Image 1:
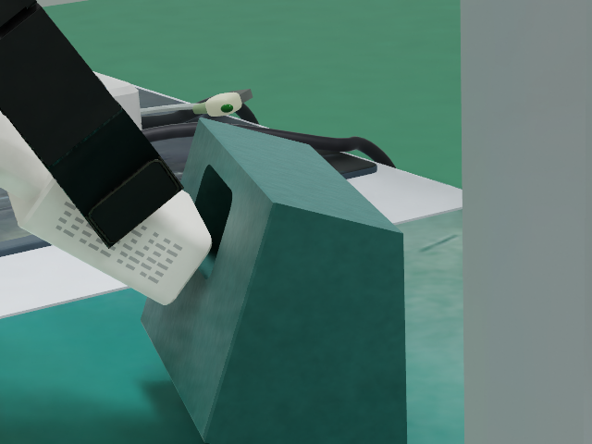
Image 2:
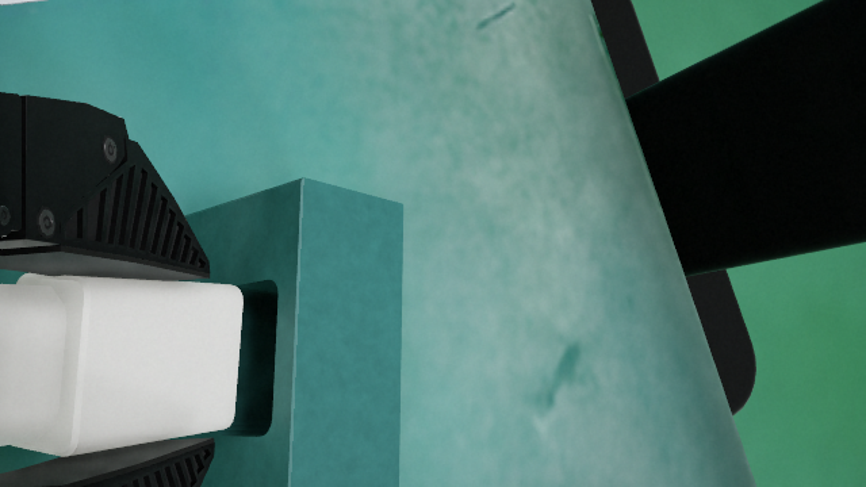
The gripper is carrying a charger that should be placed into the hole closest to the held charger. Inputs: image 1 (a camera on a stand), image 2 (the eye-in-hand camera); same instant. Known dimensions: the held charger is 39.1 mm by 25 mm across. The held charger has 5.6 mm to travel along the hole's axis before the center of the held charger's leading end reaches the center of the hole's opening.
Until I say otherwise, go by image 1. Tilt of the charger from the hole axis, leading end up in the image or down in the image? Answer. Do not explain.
Down
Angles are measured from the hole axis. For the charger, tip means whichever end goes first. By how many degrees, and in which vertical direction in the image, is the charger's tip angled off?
15° down
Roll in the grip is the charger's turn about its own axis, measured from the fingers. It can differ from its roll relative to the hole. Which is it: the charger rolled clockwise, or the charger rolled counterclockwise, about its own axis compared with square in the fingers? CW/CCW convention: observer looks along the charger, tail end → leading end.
Clockwise
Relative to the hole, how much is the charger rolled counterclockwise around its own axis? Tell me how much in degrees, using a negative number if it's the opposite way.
-8
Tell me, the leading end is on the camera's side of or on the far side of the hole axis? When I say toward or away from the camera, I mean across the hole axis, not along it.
Far side
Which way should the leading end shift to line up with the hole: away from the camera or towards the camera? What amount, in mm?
3.7 mm towards
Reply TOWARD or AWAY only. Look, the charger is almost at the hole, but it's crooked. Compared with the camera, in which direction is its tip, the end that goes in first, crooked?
AWAY
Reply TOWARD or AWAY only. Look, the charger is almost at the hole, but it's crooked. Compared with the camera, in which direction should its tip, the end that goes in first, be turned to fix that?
TOWARD
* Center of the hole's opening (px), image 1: (207, 220)
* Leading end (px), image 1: (178, 249)
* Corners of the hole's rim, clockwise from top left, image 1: (207, 160), (234, 194), (208, 283), (182, 245)
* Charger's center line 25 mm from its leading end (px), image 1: (110, 211)
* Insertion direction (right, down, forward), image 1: [0.93, 0.22, 0.29]
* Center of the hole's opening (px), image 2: (245, 358)
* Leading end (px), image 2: (206, 353)
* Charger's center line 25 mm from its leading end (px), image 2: (136, 357)
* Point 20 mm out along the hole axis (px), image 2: (178, 353)
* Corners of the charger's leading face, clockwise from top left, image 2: (178, 281), (247, 285), (236, 431), (166, 419)
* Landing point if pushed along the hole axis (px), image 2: (223, 355)
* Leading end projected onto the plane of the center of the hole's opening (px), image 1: (196, 254)
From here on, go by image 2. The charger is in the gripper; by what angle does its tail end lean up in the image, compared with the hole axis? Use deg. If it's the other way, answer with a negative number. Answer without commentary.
-5
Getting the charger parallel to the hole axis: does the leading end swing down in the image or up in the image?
Down
